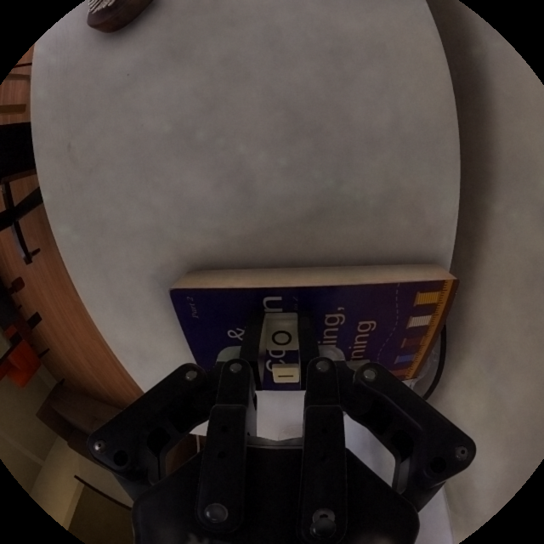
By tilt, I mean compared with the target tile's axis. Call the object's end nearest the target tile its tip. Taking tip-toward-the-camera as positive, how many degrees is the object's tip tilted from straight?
-10 degrees
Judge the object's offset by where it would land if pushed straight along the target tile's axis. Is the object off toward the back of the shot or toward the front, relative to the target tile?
Toward the back
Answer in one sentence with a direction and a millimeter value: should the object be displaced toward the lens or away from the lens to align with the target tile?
It should be displaced 2.0 mm toward the lens.
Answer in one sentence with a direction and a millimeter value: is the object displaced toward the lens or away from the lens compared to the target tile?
It is displaced 2.0 mm away from the lens.
